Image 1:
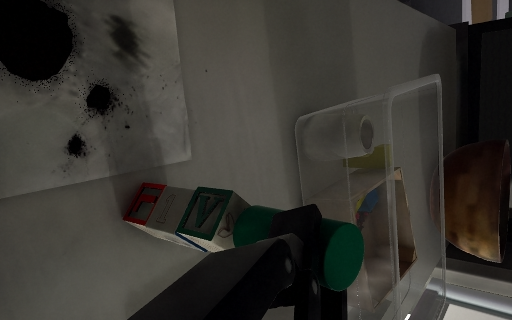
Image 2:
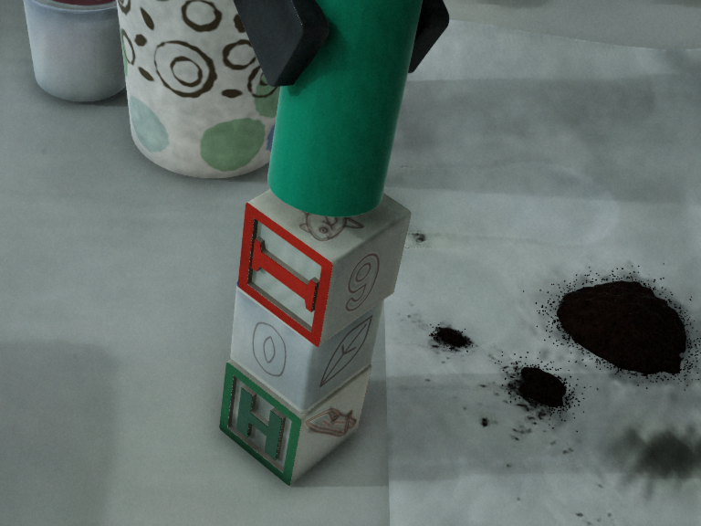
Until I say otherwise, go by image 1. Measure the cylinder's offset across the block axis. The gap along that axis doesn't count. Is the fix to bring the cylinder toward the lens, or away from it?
Toward the lens, 3.5 mm.
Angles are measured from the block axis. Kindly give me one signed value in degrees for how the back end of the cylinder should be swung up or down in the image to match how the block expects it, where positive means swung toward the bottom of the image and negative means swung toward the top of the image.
-3°
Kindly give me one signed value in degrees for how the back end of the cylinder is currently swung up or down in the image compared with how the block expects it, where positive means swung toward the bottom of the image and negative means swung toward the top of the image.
+3°
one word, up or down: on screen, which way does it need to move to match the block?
up
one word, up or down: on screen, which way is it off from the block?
down
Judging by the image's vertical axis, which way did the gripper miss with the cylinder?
Down
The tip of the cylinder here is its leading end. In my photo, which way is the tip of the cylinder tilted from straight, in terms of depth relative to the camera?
Away from the camera
